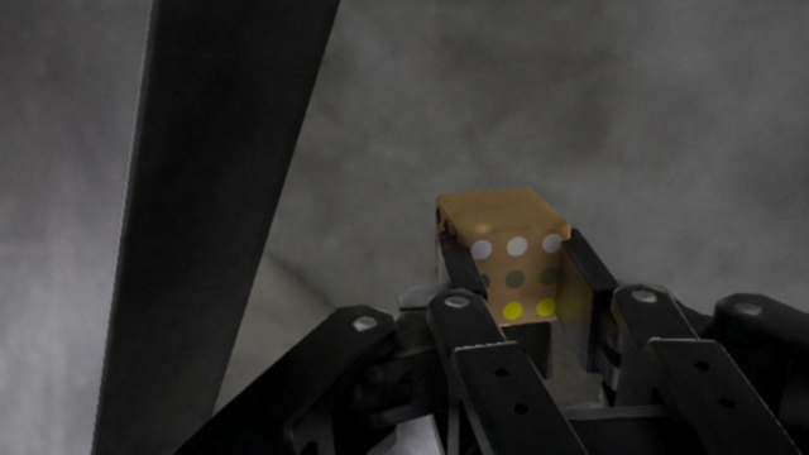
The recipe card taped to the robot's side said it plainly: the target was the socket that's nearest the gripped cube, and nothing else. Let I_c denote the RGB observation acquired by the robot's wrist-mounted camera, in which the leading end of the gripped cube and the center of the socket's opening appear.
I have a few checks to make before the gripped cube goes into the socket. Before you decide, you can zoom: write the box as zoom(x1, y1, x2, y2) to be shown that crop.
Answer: zoom(330, 185, 600, 455)
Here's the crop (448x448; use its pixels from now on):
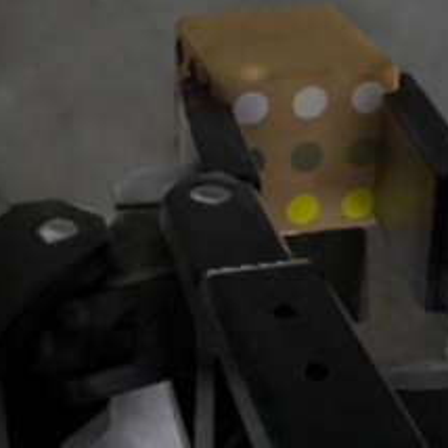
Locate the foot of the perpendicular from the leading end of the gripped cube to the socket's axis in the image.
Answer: [283, 187]
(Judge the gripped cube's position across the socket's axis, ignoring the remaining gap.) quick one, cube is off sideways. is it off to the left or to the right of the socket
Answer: to the left
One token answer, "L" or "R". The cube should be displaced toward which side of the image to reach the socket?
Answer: R
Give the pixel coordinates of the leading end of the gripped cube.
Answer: [272, 192]
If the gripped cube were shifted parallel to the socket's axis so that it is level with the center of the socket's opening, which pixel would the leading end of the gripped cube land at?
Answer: [268, 269]
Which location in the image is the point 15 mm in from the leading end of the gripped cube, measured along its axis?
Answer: [276, 115]
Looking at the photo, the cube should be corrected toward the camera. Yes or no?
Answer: No
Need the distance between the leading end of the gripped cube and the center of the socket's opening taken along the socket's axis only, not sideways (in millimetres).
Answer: 15.6
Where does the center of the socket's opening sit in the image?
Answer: [279, 263]
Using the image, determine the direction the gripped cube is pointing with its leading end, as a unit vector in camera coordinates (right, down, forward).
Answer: [0.01, 0.92, 0.40]
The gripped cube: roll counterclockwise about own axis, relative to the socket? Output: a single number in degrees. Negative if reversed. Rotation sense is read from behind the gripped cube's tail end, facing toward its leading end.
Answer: 22
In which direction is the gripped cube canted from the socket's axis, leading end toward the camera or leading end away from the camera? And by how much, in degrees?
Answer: 1 degree away
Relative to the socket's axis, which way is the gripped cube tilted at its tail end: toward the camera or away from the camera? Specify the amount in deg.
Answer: 1 degree toward
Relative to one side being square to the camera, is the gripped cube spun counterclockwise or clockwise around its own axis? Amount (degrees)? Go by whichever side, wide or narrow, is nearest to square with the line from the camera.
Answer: 20 degrees counterclockwise
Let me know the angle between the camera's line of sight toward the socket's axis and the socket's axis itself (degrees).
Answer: 58
